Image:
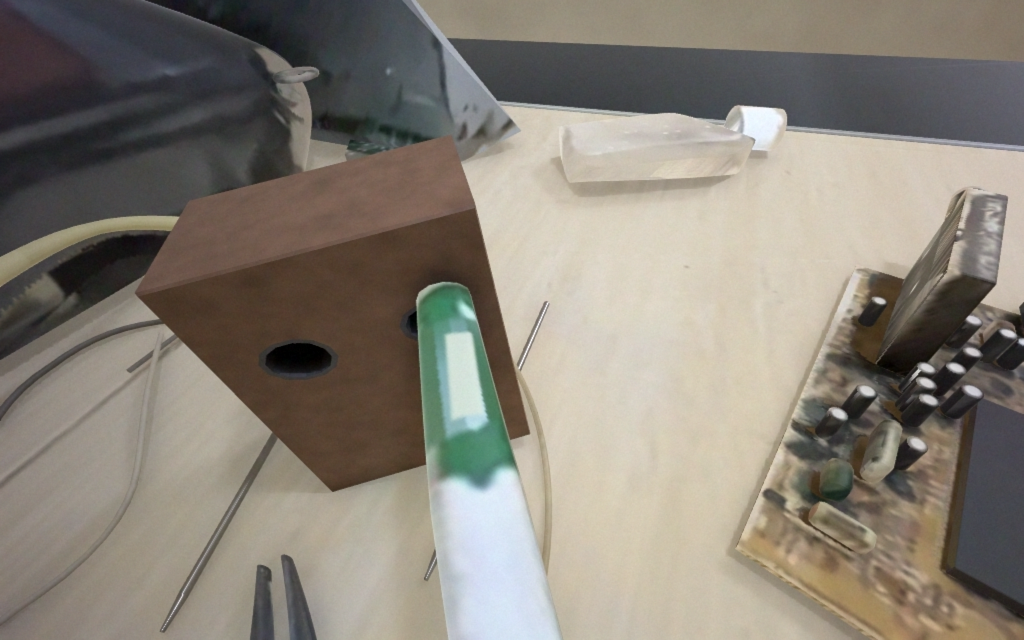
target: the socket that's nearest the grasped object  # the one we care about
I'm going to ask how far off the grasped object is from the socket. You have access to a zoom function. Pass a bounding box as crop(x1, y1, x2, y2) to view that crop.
crop(210, 140, 580, 510)
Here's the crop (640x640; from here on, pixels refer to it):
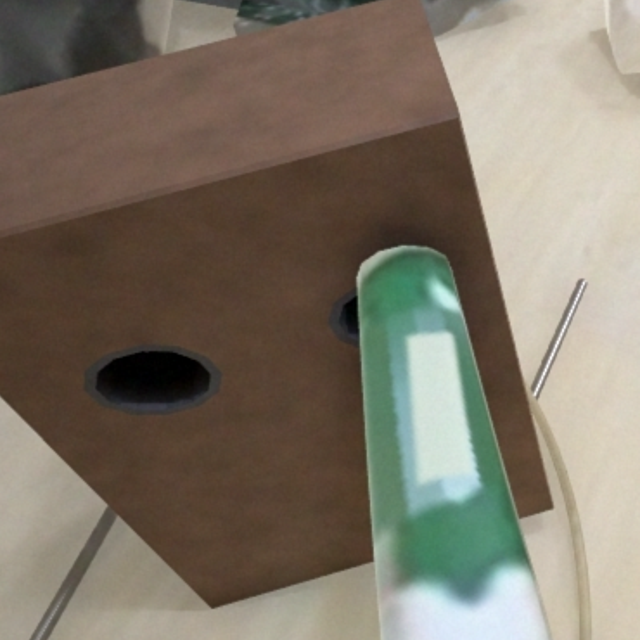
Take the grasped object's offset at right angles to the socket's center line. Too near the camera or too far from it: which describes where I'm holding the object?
Too near the camera.
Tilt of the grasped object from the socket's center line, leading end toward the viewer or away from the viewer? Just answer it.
toward
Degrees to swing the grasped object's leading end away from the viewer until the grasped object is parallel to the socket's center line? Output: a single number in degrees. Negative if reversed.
7
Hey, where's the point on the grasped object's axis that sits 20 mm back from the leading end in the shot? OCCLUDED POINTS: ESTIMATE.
(430, 414)
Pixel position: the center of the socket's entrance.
(392, 316)
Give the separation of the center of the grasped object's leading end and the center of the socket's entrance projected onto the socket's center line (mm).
2.1 mm
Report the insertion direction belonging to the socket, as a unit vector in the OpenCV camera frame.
[-0.22, -0.66, 0.71]
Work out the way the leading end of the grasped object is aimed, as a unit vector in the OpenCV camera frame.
[-0.22, -0.75, 0.62]
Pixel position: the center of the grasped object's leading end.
(404, 272)
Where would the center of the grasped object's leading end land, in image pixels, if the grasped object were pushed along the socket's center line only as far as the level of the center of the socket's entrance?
(402, 261)
